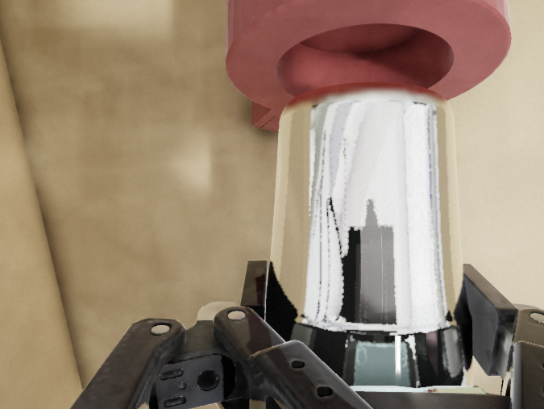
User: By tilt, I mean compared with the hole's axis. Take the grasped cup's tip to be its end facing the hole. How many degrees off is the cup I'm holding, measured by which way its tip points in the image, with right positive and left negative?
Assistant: 3°

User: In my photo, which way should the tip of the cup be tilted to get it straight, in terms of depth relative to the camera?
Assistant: Away from the camera

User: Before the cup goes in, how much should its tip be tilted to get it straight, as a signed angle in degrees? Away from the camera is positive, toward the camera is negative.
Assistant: +6°

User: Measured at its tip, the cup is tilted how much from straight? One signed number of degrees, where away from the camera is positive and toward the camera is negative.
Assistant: -6°
